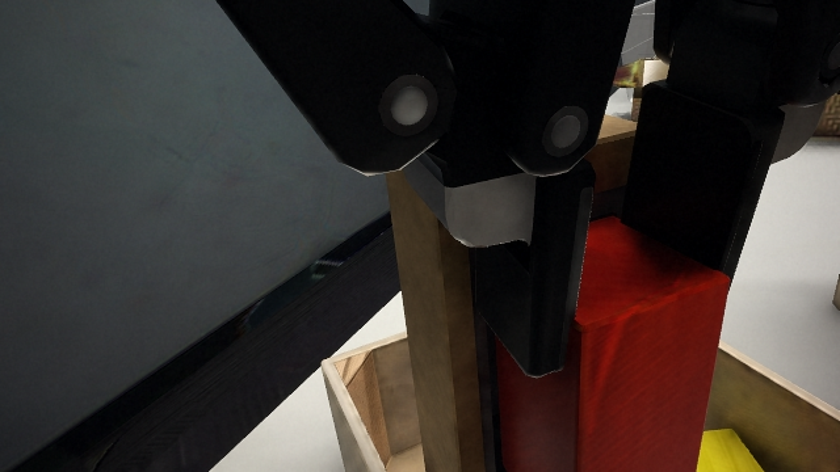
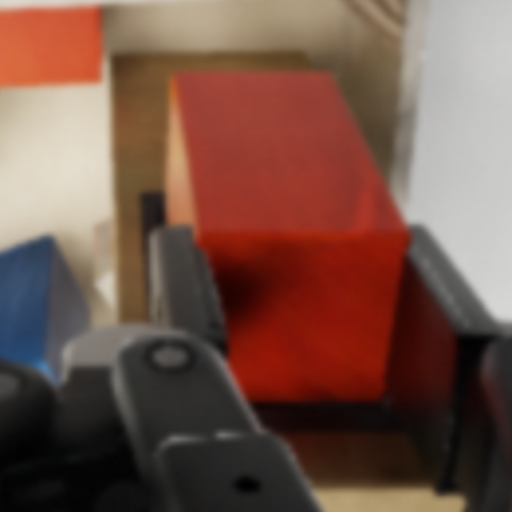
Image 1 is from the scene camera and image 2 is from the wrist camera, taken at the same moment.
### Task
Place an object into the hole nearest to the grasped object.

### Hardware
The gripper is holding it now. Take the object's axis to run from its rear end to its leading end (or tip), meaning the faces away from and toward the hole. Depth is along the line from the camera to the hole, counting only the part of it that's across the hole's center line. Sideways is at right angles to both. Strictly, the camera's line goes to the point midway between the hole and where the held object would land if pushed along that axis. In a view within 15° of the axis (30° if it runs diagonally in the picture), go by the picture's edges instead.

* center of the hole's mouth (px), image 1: (552, 352)
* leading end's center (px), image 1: (552, 347)
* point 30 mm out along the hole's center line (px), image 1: (653, 445)
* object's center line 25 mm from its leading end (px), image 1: (631, 425)
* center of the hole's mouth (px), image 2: (257, 292)
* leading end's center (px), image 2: (261, 295)
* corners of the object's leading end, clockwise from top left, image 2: (165, 211), (317, 211), (386, 404), (188, 403)
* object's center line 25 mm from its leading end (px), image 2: (273, 161)
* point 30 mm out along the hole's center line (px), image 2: (267, 132)
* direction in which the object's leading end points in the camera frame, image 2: [0.00, 0.88, 0.48]
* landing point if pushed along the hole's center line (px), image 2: (261, 299)
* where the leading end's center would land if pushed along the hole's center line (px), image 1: (550, 345)
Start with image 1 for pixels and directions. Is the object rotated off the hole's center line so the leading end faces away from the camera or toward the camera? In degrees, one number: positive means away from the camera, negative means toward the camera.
0
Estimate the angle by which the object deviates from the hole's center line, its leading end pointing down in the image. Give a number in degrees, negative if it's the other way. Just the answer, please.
-2
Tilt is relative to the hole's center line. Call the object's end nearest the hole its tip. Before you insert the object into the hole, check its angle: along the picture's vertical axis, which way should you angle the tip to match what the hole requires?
Down
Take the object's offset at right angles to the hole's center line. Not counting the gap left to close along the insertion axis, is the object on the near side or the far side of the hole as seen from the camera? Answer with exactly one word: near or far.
near
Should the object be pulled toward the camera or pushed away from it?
pushed
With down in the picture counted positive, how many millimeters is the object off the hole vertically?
-0.8 mm
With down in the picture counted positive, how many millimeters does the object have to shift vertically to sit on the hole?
0.8 mm
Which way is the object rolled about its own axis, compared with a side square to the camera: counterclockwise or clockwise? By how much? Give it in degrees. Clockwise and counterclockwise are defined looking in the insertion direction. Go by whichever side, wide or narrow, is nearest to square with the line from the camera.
clockwise, 35°
